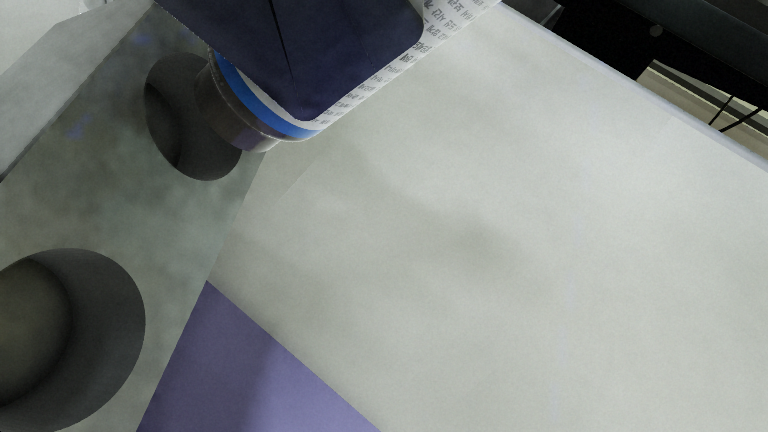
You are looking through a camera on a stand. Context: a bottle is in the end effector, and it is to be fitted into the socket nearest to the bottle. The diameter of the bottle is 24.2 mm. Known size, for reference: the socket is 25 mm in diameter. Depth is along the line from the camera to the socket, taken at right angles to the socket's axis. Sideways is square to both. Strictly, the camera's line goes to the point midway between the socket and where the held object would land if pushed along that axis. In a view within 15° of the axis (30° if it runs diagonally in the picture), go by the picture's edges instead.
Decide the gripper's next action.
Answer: Swing the bottle's rear end 22° toward the bottom of the picture and 2° away from the viewer, pivoting on its leading end. Then push it straight in.
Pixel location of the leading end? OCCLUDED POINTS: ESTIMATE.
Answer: (239, 109)
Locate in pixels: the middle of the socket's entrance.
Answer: (200, 117)
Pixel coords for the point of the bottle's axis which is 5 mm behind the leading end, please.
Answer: (255, 95)
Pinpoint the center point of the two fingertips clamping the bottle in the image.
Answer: (374, 7)
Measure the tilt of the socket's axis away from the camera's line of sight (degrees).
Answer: 46°
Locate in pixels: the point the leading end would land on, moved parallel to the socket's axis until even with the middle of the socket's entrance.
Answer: (200, 117)
